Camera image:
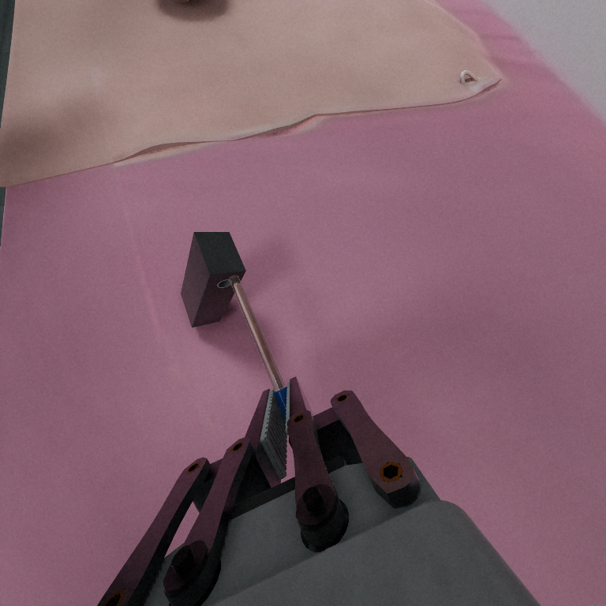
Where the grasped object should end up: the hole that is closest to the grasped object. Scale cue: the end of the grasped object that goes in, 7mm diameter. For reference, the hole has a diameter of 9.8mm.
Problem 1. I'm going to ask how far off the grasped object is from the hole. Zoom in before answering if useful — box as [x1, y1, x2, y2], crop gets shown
[180, 240, 280, 340]
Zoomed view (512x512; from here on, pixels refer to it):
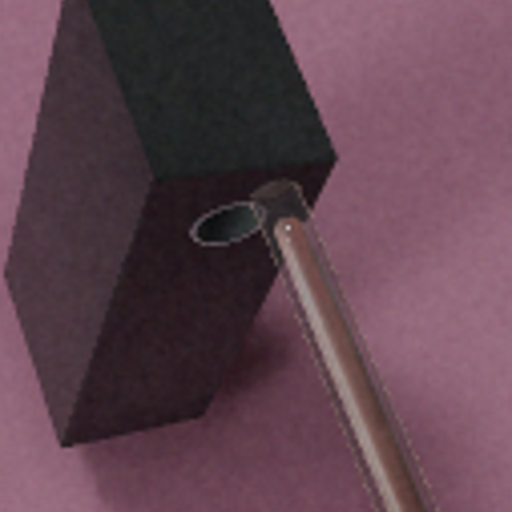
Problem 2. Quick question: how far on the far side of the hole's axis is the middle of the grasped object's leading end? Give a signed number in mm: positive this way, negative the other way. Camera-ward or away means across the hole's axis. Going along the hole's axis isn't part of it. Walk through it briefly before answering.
Leading end at (272, 189), hole at (229, 224)
Gap along the axis ≈ 2.3 mm
Pushed straight in, it lands at (267, 175)
Its miss has a component of 33.6 px towards the camera
Scale that way ≈ 3.43 px/mm
Offset = 33.6 / 3.43 = 9.8 mm
Answer: -9.8
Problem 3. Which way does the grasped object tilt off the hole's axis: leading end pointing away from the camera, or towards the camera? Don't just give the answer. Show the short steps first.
If it were straight, the grasped object would be seen about 61° from end-on
It's seen about 68° from end-on
Its rear end leans 68 - 61 = 7° away from the camera, so its leading end points towards the camera
Answer: Towards
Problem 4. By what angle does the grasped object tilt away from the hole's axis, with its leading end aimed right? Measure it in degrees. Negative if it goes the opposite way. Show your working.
Leading end at (272, 189)
30 mm back along its center line: (354, 384)
If it were straight, that would be at (350, 377)
The difference has a component of 2.2 px right
At about 7.69 px/mm, that's 2.2 / 7.69 = 0.3 mm
Its rear end leans asin(0.3 / 30) = 1° that way, so its leading end points left
Answer: -1
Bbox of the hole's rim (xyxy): [195, 205, 262, 242]
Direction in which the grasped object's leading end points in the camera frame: [-0.42, -0.89, 0.18]
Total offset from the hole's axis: 12.2 mm
